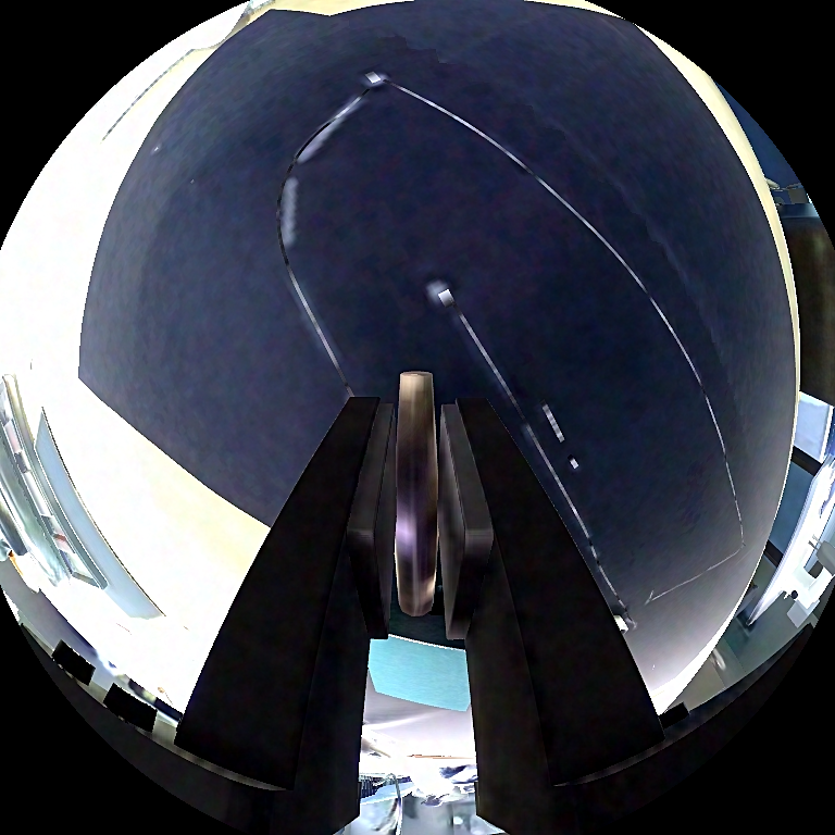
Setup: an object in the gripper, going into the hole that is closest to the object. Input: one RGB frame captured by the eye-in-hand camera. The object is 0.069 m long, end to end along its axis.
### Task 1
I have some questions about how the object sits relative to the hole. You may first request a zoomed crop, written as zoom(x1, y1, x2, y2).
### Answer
zoom(320, 510, 500, 690)
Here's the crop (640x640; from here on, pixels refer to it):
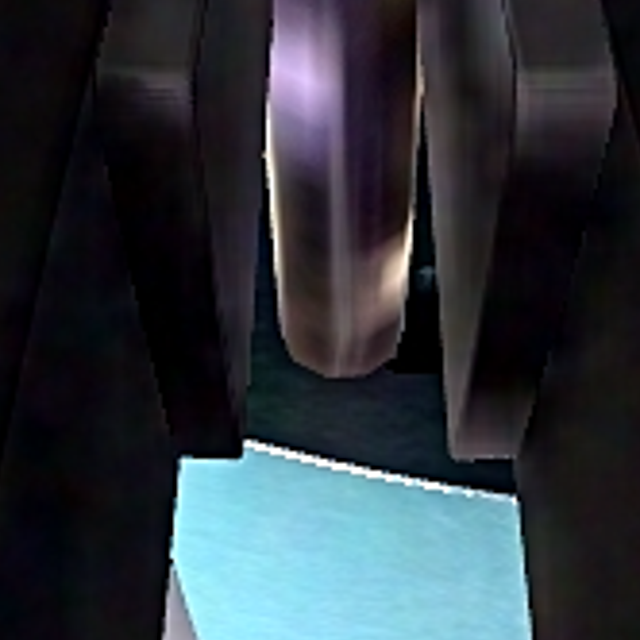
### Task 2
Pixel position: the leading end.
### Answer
(342, 331)
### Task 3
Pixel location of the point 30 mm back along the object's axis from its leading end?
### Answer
(342, 75)
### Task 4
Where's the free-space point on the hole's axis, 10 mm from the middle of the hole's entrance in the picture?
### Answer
(423, 248)
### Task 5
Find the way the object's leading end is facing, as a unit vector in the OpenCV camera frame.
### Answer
[0.00, 0.95, 0.31]
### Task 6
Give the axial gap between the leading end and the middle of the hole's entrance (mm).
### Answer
1.3 mm
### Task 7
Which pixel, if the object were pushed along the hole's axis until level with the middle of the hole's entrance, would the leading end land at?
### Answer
(342, 339)
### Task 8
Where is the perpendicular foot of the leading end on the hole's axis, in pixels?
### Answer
(418, 308)
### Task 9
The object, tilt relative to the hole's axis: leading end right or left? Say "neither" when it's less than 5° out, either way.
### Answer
neither
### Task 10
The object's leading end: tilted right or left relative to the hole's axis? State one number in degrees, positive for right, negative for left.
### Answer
0
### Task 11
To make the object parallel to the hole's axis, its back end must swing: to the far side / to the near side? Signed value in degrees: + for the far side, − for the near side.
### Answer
-2
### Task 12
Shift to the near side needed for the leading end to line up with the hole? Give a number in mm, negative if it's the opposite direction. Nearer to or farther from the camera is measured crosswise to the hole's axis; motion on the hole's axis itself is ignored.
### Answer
-2.9
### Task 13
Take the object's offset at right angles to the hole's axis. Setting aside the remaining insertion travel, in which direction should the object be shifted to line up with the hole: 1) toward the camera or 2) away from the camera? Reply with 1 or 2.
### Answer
2
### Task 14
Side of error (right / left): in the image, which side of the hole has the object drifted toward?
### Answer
Left
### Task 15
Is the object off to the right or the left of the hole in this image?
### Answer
The left
